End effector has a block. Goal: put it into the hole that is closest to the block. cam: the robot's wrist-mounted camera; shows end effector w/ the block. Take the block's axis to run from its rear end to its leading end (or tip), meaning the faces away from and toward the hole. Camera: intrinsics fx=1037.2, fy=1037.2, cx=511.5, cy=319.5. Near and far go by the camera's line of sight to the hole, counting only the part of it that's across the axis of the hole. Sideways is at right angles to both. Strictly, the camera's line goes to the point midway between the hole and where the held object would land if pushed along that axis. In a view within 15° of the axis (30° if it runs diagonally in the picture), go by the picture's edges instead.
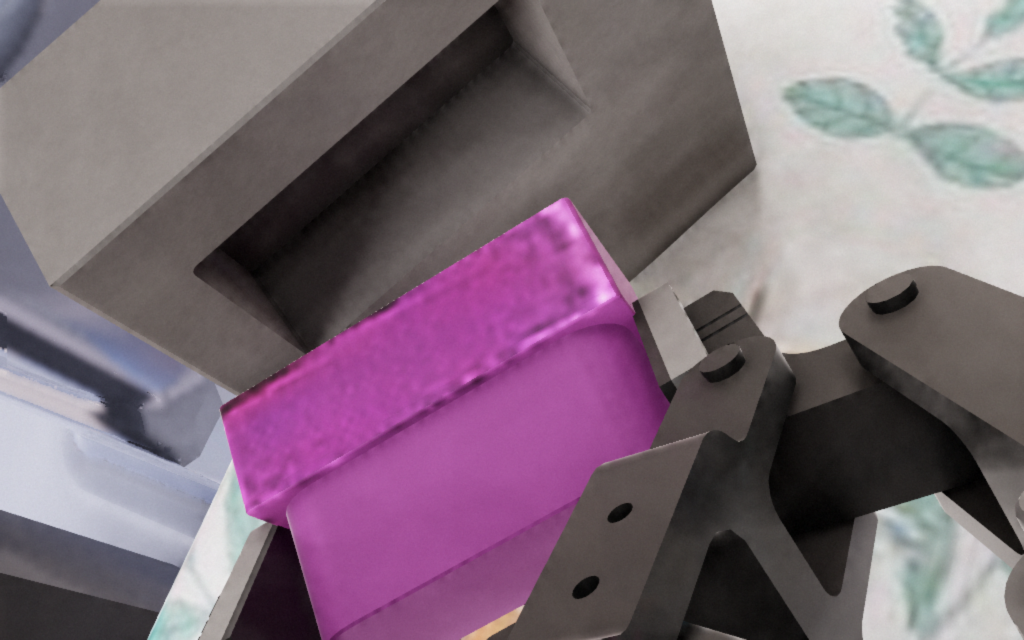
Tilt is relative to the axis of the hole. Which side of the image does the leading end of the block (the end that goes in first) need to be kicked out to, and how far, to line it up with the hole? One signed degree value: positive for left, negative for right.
14.1°
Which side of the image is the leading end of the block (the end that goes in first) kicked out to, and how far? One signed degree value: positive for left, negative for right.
-14.1°
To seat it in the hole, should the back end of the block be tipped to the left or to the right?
right
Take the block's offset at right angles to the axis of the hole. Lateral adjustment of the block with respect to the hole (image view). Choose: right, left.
Right
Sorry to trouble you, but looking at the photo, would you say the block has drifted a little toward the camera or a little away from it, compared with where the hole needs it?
away
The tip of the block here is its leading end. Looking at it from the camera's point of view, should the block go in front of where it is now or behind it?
front
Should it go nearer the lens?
Yes
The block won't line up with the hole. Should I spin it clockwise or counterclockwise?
Spin it 2.6° clockwise.
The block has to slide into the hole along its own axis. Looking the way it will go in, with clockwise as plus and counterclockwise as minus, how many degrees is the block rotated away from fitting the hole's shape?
-2.6°
